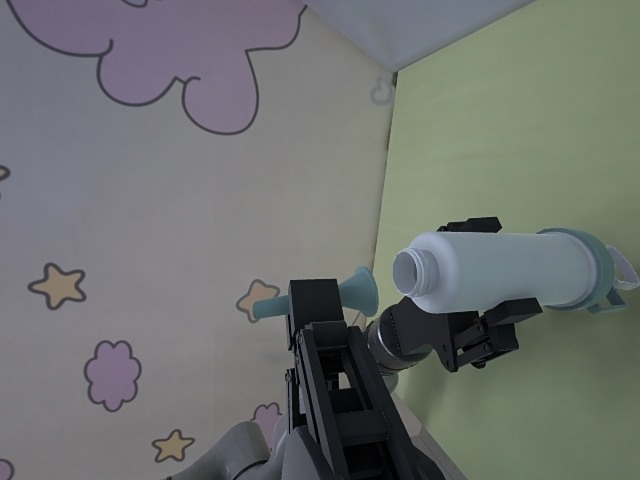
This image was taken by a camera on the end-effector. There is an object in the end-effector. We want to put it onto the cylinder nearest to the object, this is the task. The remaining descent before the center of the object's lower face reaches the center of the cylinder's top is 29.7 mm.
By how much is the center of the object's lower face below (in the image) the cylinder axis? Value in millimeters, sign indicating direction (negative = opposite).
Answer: 8.2
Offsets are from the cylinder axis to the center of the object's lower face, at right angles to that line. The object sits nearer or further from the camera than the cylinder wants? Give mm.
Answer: Nearer, 15.1 mm.
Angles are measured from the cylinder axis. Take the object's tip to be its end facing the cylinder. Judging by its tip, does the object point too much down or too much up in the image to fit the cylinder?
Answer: up
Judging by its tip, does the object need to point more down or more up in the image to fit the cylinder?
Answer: down
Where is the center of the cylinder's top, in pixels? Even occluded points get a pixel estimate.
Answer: [403, 272]
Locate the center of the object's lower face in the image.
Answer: [366, 291]
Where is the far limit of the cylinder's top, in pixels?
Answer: [391, 273]
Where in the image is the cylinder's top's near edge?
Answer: [418, 271]
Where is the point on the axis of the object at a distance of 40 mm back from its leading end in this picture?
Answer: [272, 307]
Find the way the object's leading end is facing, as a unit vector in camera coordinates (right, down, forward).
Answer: [0.95, -0.10, 0.31]
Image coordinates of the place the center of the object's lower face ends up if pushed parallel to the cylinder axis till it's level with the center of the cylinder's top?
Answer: [424, 289]
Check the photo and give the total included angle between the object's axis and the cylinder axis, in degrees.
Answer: 8°
